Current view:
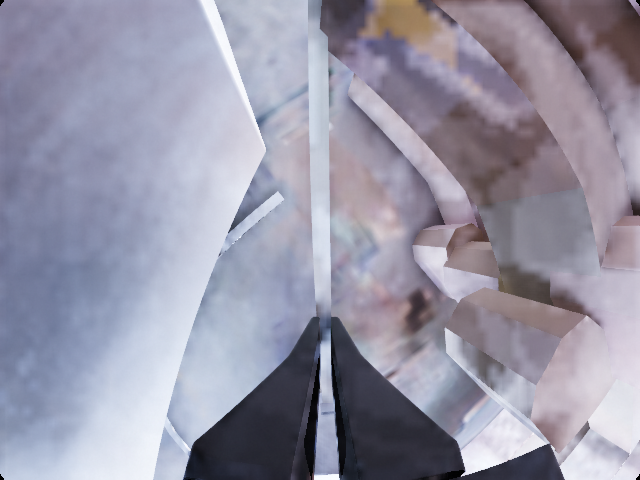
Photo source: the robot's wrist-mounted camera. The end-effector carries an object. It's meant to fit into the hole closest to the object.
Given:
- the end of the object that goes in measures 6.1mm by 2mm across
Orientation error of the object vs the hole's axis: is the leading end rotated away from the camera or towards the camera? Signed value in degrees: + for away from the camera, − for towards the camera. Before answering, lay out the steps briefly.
If it were straight, the object would be seen about 31° from end-on
It's seen about 33° from end-on
Its rear end leans 33 - 31 = 2° away from the camera, so its leading end points towards the camera
Answer: -2
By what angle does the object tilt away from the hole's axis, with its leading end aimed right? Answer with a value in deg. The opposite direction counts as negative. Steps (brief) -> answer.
Leading end at (327, 401)
50 mm back along its center line: (327, 337)
If it were straight, that would be at (327, 341)
The difference has a component of 0.7 px left
At about 2.37 px/mm, that's 0.7 / 2.37 = 0.3 mm
Its rear end leans asin(0.3 / 50) = 0° that way
Answer: 0
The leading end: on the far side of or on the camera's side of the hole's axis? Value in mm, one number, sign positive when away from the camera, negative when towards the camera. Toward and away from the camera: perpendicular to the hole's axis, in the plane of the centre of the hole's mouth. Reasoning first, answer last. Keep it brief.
Leading end at (327, 401), hole at (331, 408)
Gap along the axis ≈ 0.3 mm
Pushed straight in, it lands at (327, 401)
Its miss has a component of 6.6 px away from the camera
Scale that way ≈ 1.52 px/mm
Offset = 6.6 / 1.52 = 4.3 mm
Answer: 4.3
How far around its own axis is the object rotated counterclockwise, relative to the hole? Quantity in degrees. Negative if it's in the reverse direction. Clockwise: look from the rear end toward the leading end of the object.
-5
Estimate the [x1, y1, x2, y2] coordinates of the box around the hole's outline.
[319, 401, 343, 415]
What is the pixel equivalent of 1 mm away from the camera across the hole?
1.5
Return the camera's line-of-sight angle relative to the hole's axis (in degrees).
29
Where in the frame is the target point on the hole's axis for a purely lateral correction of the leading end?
(331, 407)
